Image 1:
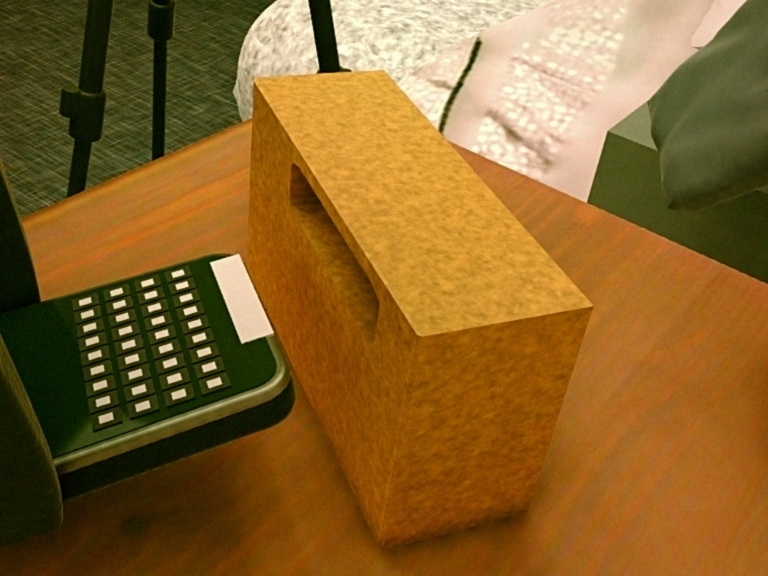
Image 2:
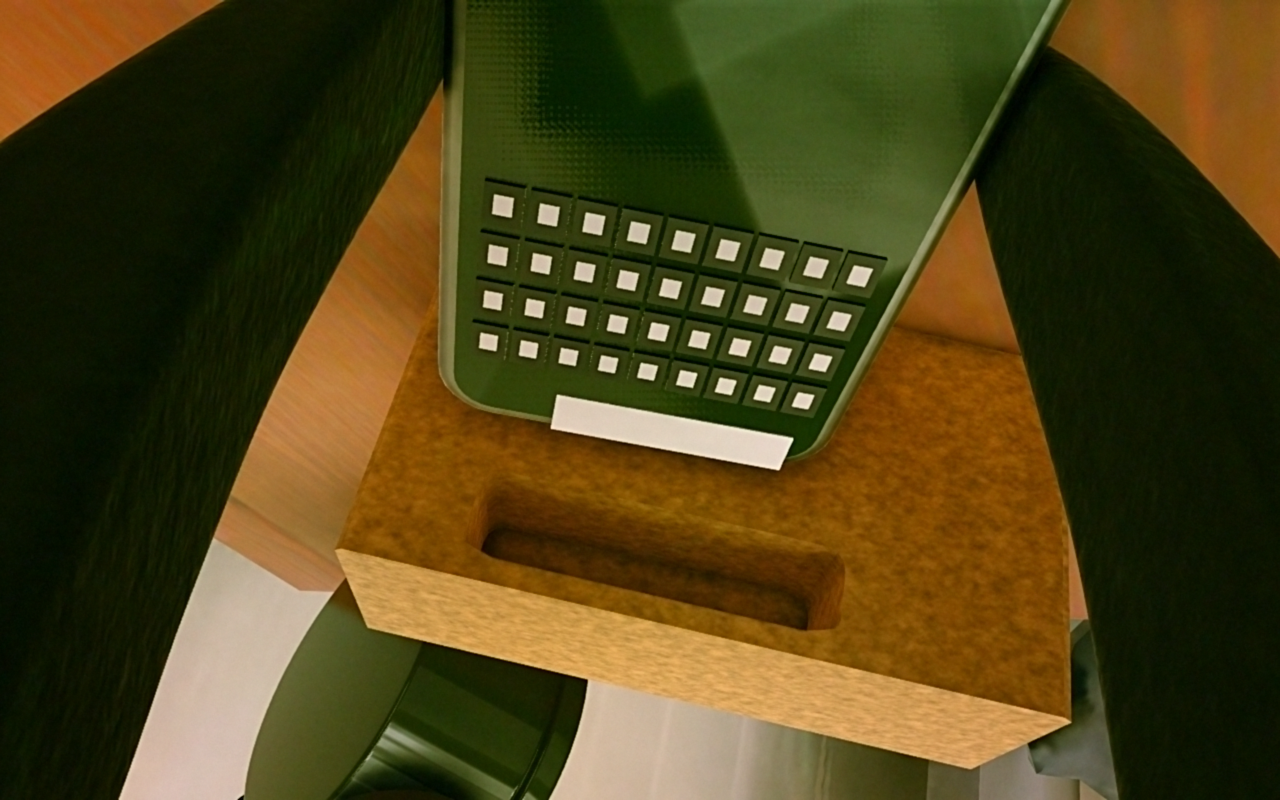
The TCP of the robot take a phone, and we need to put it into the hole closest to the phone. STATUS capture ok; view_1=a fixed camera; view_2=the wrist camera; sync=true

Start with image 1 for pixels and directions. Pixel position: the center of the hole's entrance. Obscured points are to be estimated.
(329, 246)
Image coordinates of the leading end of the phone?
(269, 321)
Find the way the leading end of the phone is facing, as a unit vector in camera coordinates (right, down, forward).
[0.92, -0.32, 0.21]
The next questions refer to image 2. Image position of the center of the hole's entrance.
(657, 550)
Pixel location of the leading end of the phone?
(634, 418)
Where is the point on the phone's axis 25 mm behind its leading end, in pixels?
(665, 288)
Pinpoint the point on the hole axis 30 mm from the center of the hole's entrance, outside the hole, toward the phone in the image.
(685, 464)
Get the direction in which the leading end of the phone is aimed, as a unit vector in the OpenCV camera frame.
[-0.16, 0.67, 0.72]
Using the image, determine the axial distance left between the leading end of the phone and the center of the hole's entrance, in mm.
16.0
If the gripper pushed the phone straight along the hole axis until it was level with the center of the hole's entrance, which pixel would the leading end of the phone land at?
(624, 466)
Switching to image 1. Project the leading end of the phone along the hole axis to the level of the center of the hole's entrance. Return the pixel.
(336, 310)
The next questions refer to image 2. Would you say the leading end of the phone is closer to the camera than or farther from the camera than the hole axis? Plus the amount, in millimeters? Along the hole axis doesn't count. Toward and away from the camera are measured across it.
12.4 mm farther
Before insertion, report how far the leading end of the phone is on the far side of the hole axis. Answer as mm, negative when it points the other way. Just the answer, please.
12.4
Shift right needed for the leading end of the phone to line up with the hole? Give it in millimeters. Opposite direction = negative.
8.3
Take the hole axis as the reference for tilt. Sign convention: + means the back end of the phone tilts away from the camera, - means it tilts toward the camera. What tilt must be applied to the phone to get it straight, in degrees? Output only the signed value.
-13.6
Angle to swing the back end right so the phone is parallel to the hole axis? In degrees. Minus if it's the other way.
-0.3
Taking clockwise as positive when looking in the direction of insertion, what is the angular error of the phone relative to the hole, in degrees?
-4.9°
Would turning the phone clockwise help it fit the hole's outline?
Yes.
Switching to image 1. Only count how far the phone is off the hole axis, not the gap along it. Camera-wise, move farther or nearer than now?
Nearer
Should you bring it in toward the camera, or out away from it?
In toward the camera
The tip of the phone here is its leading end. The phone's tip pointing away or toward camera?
toward
